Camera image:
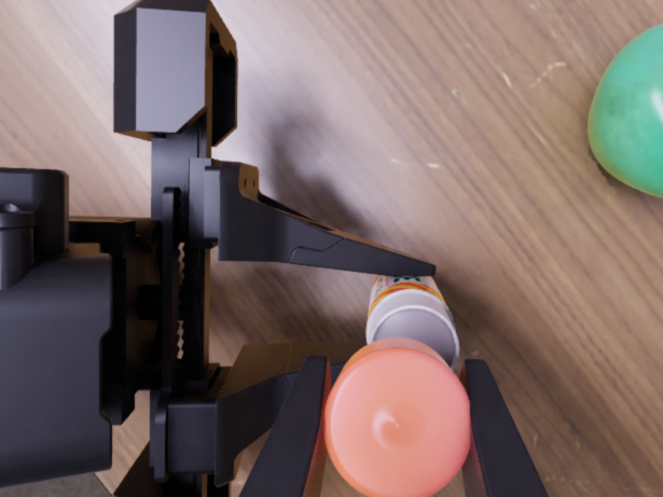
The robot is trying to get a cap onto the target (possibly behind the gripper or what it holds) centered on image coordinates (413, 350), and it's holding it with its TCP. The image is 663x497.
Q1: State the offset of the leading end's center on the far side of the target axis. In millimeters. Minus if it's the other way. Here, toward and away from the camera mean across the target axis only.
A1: +2.5
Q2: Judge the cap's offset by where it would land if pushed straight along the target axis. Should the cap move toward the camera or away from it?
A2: toward
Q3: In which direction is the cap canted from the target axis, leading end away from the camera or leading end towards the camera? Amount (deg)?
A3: 11° away
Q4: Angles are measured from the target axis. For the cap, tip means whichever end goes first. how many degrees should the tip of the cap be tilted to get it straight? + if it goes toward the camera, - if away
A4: +11°
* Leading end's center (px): (396, 400)
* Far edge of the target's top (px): (419, 395)
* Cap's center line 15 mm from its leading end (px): (397, 414)
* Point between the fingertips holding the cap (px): (384, 365)
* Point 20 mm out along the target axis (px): (418, 375)
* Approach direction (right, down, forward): [-0.02, -0.07, 1.00]
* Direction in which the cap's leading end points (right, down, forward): [-0.01, 0.12, 0.99]
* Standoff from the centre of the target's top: 27.3 mm
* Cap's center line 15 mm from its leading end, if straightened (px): (398, 429)
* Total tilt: 11°
